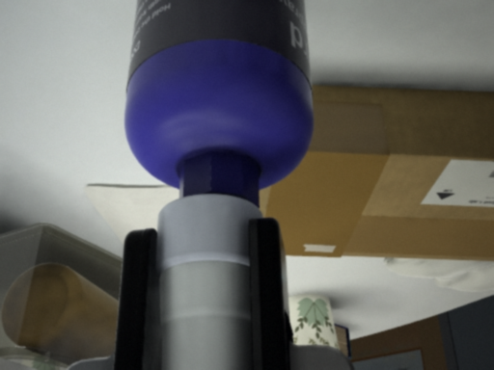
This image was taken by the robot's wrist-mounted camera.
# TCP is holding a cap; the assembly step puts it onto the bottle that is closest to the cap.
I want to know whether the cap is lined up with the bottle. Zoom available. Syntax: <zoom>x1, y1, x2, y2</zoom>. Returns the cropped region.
<zoom>70, 100, 340, 370</zoom>
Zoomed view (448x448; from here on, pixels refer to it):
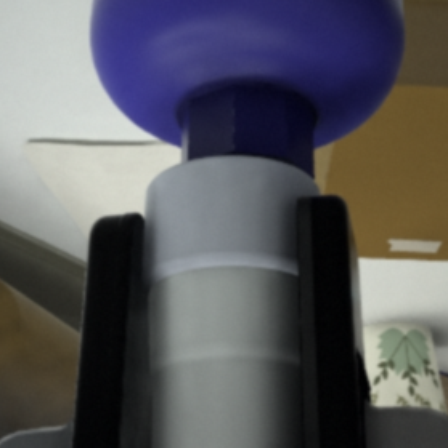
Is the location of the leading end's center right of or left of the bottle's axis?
Left
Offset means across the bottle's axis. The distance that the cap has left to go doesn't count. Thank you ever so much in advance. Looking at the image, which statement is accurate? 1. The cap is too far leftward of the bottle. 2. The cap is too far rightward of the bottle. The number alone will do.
1
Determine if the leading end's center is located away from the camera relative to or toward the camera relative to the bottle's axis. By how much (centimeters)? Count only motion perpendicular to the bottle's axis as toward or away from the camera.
Toward, 0.04 cm
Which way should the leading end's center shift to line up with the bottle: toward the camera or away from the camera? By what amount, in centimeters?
Away, 0.04 cm
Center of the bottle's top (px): (246, 184)
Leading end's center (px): (233, 194)
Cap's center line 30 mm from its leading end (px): (232, 405)
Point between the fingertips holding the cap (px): (231, 231)
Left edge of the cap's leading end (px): (145, 194)
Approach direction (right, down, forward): [-0.01, -0.87, 0.49]
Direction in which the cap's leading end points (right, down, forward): [-0.02, -0.88, 0.47]
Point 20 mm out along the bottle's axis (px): (244, 316)
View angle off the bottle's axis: 63.4 degrees
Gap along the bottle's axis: 0.19 cm
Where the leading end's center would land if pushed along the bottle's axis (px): (233, 182)
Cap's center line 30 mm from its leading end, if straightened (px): (228, 404)
